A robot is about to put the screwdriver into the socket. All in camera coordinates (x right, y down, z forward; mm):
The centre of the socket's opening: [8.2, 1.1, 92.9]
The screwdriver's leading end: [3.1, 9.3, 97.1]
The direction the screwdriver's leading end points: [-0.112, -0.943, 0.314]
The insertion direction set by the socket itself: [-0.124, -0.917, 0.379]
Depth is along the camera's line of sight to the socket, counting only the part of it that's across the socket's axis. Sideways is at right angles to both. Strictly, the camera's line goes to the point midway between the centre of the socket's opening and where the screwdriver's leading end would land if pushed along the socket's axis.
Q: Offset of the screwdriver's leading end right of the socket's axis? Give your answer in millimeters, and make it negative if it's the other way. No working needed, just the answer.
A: -6.5
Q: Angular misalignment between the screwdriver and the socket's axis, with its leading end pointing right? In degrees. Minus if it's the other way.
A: 1
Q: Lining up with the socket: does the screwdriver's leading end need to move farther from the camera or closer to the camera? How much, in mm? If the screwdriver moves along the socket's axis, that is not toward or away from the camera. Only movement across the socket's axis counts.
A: closer, 6.4 mm
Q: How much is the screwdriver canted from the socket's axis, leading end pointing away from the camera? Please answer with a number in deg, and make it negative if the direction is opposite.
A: -4
